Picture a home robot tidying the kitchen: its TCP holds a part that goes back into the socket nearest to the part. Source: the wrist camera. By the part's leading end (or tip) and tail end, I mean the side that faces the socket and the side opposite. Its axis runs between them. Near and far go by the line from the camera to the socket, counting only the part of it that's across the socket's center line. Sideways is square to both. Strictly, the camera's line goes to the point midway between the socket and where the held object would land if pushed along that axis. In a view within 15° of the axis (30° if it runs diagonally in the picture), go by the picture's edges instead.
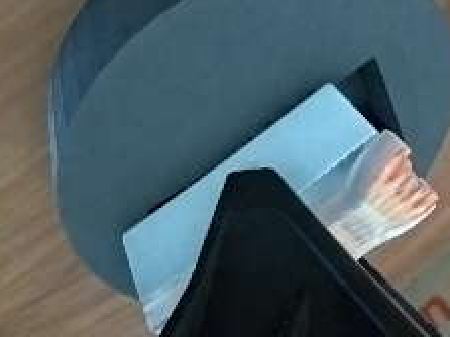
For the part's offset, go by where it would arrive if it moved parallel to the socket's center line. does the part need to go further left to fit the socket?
no

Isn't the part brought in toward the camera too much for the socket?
Yes

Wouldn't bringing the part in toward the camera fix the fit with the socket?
No

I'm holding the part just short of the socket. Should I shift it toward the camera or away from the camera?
I should shift it away from the camera.

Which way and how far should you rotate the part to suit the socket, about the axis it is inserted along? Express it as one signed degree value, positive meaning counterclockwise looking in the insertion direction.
-5°

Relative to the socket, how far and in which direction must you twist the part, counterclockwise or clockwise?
Twist it 5° clockwise.

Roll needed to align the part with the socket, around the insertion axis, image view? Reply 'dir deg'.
cw 5
